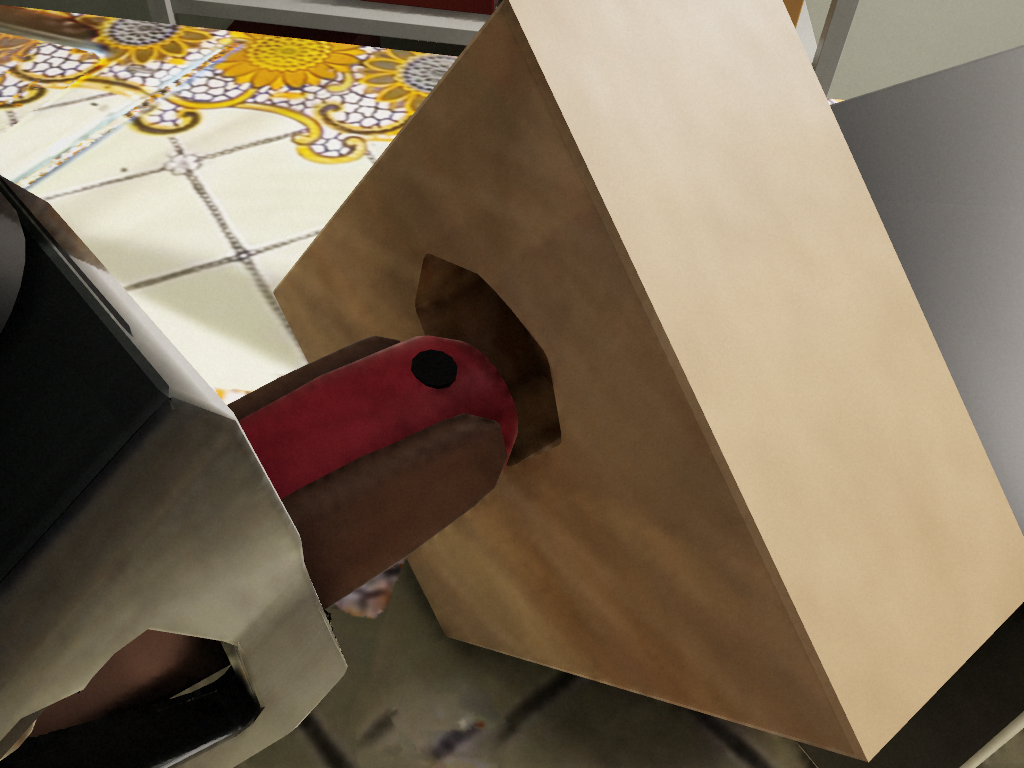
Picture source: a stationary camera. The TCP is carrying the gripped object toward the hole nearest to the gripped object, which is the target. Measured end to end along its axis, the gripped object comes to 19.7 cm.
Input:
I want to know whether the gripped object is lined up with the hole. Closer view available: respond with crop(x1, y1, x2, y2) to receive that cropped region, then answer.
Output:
crop(120, 120, 620, 620)
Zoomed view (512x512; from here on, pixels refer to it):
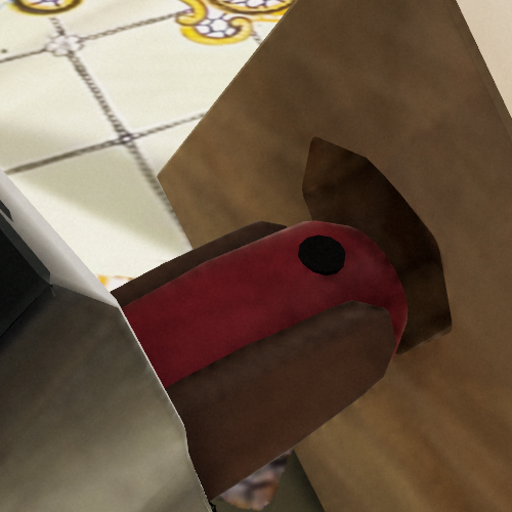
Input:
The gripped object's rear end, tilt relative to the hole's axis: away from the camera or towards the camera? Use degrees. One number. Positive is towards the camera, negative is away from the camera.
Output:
3
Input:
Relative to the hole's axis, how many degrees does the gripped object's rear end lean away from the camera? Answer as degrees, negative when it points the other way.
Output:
-3
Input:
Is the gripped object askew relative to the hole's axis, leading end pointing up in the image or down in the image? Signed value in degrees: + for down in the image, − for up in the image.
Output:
-2
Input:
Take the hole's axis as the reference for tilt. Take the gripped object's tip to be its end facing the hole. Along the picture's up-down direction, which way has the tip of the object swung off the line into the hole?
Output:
Upward
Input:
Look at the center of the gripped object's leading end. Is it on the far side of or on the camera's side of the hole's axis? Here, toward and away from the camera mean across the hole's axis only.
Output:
far side
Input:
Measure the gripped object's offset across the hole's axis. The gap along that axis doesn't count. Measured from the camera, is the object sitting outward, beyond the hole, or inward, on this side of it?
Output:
Outward
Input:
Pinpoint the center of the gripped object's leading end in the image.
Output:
[371, 279]
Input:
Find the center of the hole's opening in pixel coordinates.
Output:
[370, 249]
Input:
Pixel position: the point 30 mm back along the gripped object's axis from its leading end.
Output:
[195, 380]
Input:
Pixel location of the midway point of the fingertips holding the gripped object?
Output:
[113, 485]
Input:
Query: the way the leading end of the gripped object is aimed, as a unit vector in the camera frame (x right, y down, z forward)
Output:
[0.74, -0.43, 0.51]
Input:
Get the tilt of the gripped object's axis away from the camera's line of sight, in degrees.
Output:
61°
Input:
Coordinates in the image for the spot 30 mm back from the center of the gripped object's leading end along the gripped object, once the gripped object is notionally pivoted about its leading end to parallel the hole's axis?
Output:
[188, 375]
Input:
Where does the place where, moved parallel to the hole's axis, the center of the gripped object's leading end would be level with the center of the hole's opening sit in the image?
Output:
[377, 275]
